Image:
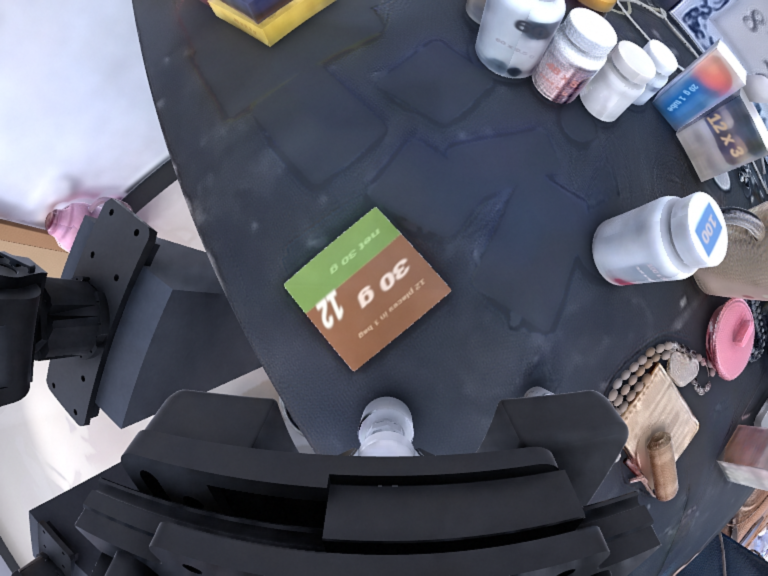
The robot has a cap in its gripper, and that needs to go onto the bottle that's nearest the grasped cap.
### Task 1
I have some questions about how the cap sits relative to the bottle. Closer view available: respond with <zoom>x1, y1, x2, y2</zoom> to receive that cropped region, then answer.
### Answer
<zoom>350, 390, 470, 510</zoom>
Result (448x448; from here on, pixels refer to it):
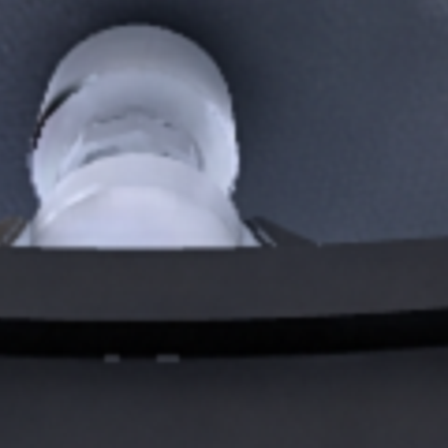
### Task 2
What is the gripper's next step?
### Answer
Move the cap 1 mm to the left and 2 mm further from the camera. Then push it straight on.
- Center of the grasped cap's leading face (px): (137, 244)
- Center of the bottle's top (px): (130, 200)
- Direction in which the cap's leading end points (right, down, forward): [0.01, 0.03, 1.00]
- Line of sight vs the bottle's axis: 23°
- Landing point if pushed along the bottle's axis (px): (139, 187)
